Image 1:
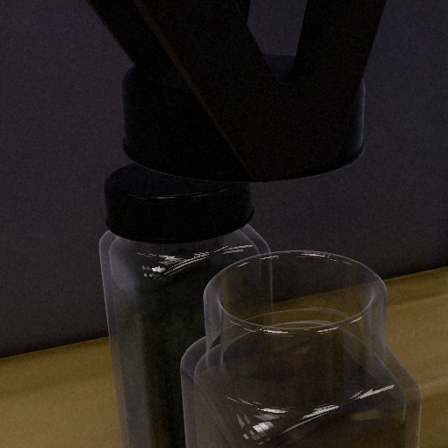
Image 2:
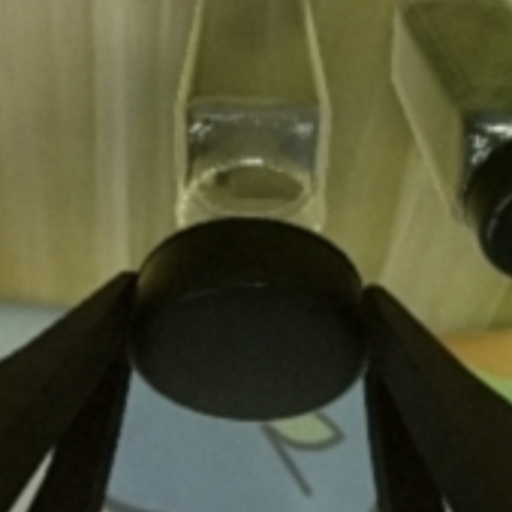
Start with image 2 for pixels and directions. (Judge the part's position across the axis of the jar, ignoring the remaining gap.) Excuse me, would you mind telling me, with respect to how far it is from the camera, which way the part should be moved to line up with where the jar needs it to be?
Farther from the camera
